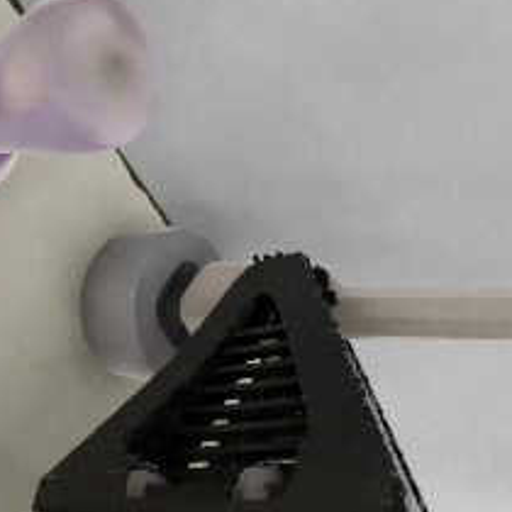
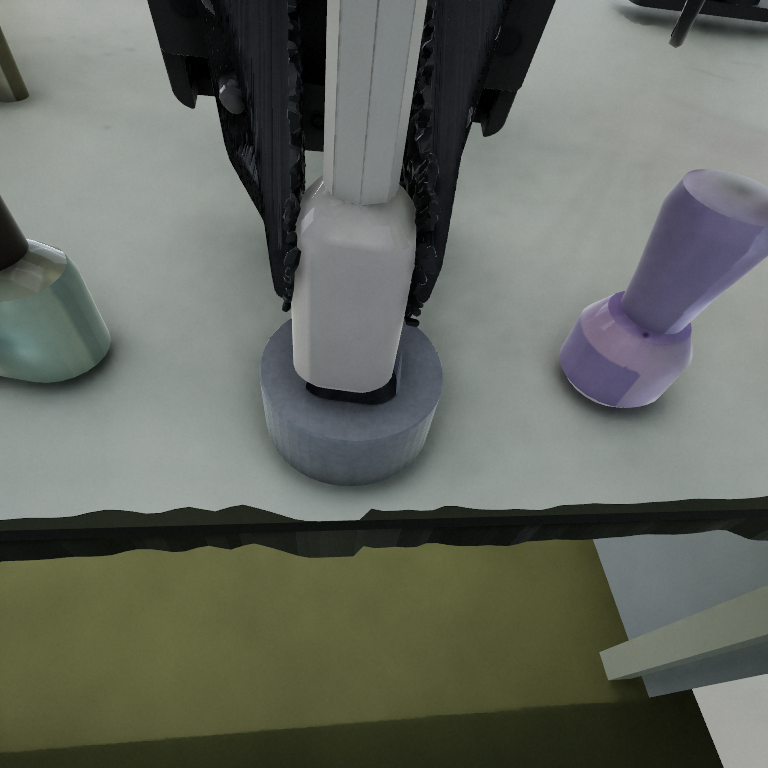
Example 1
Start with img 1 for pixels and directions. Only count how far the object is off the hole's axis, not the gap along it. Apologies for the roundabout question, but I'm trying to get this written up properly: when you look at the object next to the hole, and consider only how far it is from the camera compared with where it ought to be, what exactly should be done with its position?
Move it closer to the camera

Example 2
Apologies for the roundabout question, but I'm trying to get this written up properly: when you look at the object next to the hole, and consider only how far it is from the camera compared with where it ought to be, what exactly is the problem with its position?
It's too far from the camera
